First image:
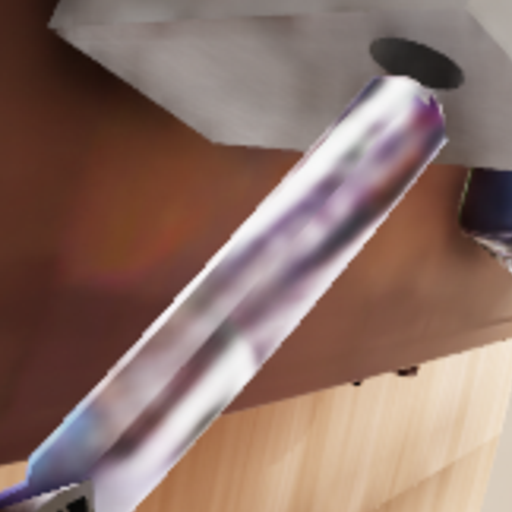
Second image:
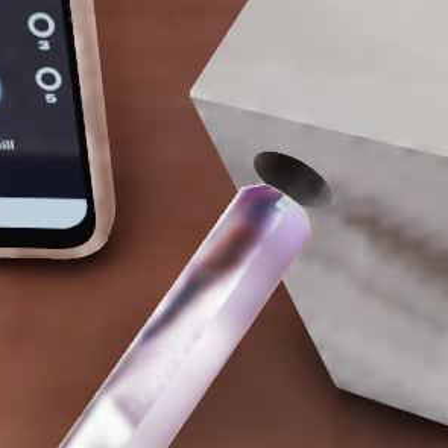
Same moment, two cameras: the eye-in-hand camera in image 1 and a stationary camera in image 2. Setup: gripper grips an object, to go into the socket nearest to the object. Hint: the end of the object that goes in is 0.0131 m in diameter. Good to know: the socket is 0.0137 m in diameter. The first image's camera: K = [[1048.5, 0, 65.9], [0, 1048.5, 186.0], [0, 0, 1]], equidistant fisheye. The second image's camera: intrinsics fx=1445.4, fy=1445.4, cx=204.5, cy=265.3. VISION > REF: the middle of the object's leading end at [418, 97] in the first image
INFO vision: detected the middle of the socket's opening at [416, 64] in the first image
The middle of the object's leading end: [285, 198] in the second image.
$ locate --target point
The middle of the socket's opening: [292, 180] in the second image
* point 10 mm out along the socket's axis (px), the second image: [262, 230]
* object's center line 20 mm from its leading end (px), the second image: [210, 306]
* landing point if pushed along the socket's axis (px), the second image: [297, 177]
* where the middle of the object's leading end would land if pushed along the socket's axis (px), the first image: [428, 69]
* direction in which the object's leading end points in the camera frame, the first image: [0.67, -0.73, 0.10]
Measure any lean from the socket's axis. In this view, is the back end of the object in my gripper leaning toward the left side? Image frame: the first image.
Yes
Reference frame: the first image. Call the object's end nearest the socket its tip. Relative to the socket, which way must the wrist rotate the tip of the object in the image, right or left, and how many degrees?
Left, 18 degrees
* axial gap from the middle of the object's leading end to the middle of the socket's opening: 4.3 mm
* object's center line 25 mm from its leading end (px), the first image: [300, 238]
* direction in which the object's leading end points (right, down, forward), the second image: [0.57, -0.82, 0.07]
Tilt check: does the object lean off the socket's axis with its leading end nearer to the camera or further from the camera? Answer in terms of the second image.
nearer
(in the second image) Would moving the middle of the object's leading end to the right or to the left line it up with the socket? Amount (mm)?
left, 0.5 mm
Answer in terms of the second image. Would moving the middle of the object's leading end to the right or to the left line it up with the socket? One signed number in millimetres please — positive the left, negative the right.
0.5
